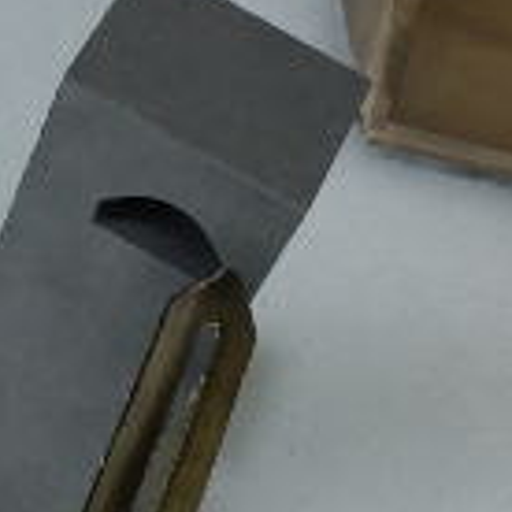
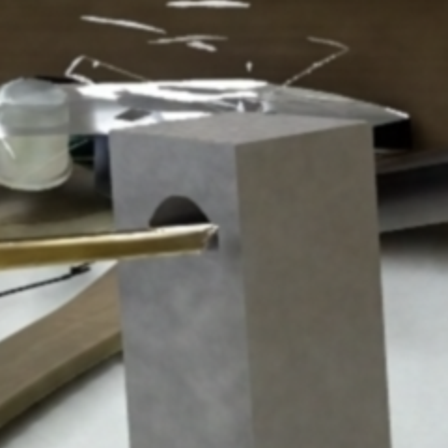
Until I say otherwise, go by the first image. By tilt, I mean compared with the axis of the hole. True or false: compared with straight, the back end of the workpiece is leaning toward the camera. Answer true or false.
true
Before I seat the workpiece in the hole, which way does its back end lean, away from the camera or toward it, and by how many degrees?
Toward the camera, by 4 degrees.
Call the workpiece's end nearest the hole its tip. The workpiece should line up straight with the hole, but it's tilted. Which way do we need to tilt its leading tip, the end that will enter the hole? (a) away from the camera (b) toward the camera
b
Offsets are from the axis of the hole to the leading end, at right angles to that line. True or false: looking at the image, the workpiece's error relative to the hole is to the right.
True
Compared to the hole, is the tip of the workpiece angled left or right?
Left.
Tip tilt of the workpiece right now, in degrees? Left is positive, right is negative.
+4°
